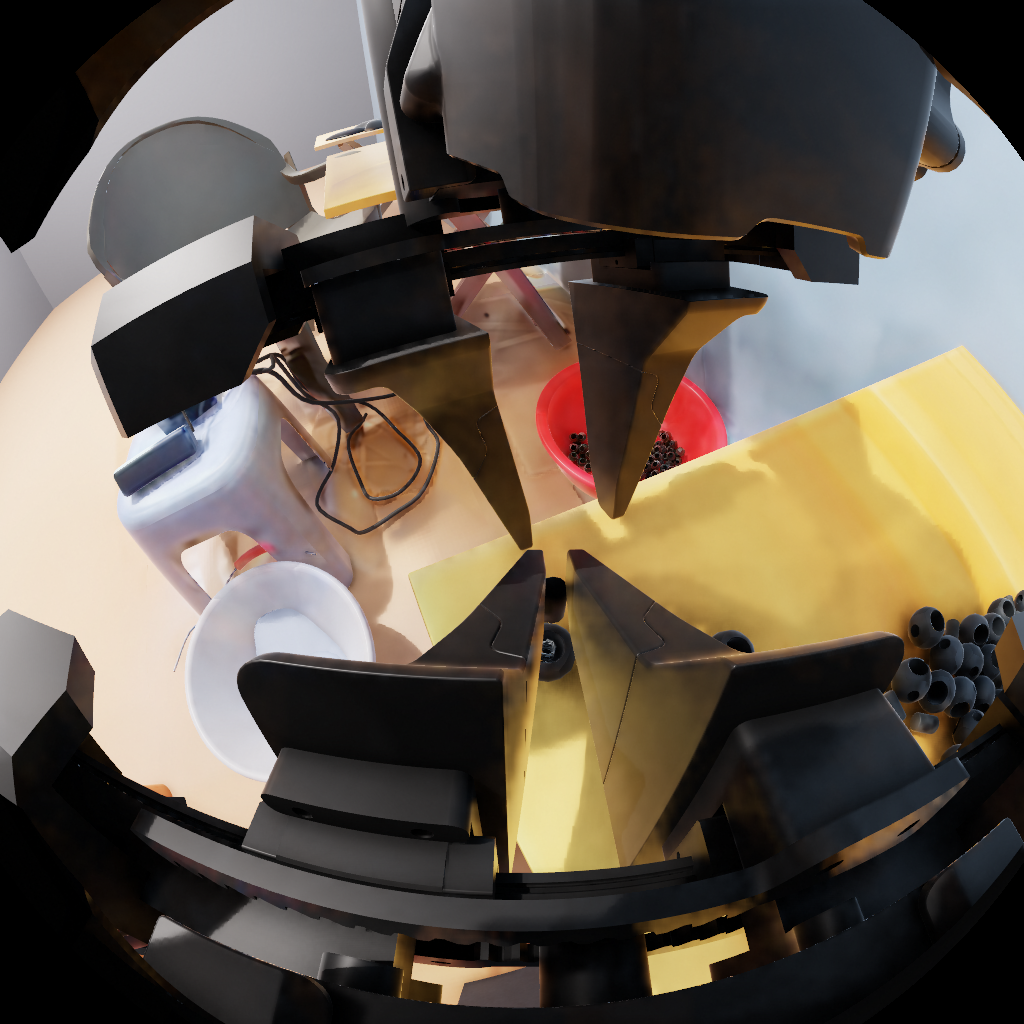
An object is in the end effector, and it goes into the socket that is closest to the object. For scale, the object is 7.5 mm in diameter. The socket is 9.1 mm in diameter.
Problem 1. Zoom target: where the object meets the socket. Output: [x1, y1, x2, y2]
[470, 520, 630, 680]
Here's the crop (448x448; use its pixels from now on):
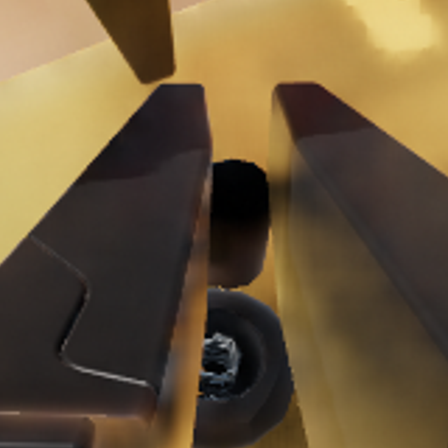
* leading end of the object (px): (227,259)
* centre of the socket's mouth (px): (218,354)
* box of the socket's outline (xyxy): [173, 311, 262, 398]
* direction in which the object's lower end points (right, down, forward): [0.01, 0.70, 0.71]
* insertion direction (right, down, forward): [0.04, 0.53, 0.85]

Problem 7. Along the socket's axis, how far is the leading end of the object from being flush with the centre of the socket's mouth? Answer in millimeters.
Unclear when looking along the axis: roughly 0 to 6 mm. A look from the side would help.
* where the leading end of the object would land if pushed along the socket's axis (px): (225,269)

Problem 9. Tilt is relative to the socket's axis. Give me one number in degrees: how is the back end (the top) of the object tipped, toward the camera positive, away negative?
-13°

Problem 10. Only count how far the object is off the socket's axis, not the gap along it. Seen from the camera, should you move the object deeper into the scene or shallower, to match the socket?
Shallower
